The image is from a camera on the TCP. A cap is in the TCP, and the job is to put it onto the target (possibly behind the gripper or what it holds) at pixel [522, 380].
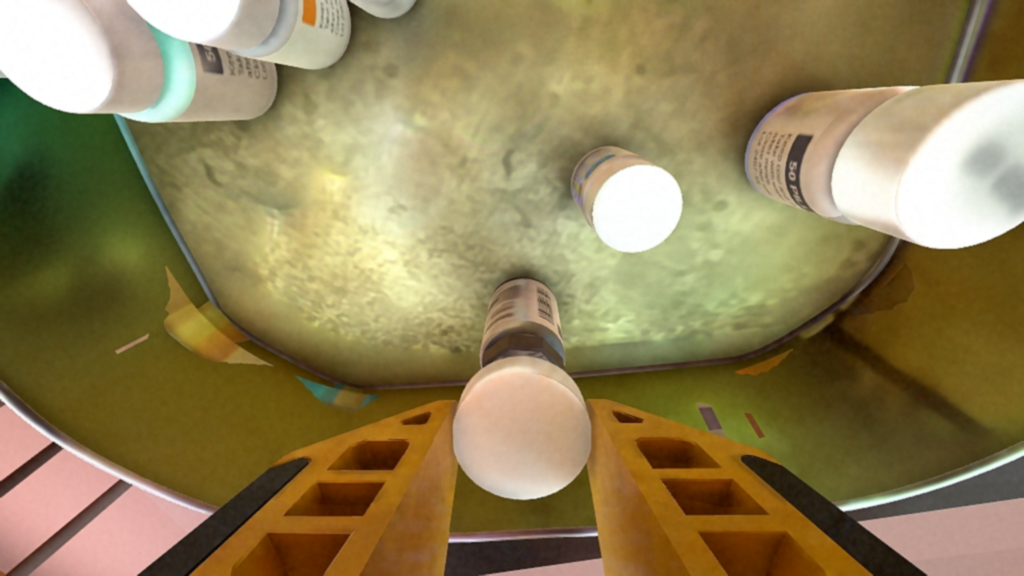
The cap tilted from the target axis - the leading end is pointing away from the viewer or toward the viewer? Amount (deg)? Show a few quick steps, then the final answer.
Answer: If it were straight, the cap would be seen about 44° from end-on
It's seen about 30° from end-on
Its tail end leans 44 - 30 = 14° toward the viewer, so its leading end points away from the viewer
Final answer: away, 14°
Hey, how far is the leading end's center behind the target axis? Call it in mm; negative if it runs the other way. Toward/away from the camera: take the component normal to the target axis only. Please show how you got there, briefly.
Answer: Leading end at (521, 415), target at (522, 380)
Gap along the axis ≈ 20.8 mm
Pushed straight on, it lands at (522, 366)
Its miss has a component of 14.6 px toward the viewer
Scale that way ≈ 2.56 px/mm
Offset = 14.6 / 2.56 = 5.7 mm
Final answer: -5.7
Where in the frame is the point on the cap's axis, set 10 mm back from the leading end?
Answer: (521, 438)
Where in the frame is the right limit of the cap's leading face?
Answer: (585, 416)
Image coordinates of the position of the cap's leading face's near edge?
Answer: (522, 355)
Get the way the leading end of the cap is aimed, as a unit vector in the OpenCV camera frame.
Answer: [0.02, -0.19, 0.98]
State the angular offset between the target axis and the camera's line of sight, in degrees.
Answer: 39°
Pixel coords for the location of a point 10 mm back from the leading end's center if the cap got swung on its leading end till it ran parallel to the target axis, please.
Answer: (521, 446)
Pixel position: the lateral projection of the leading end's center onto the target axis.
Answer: (521, 431)
